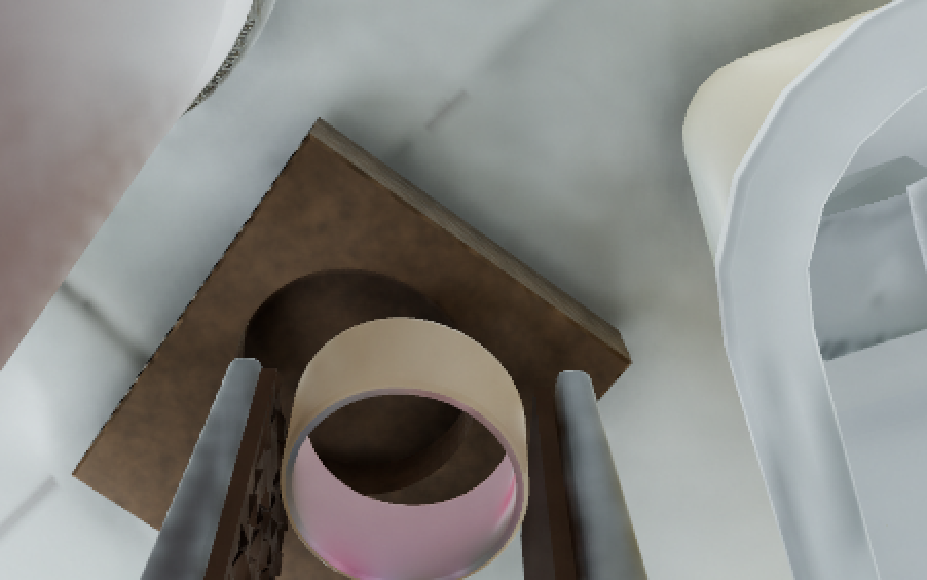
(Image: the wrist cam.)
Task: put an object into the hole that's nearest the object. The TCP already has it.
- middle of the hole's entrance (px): [354, 385]
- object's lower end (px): [409, 419]
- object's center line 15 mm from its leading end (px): [405, 483]
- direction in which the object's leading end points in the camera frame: [0.09, -0.44, 0.89]
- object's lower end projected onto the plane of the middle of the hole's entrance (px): [411, 378]
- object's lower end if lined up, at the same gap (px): [347, 426]
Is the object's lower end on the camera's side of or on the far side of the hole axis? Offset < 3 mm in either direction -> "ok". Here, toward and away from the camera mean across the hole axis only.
ok
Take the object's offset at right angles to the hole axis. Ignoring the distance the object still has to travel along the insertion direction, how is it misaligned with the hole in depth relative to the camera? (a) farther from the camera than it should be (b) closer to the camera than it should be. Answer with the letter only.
b
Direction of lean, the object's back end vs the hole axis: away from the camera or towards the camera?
away
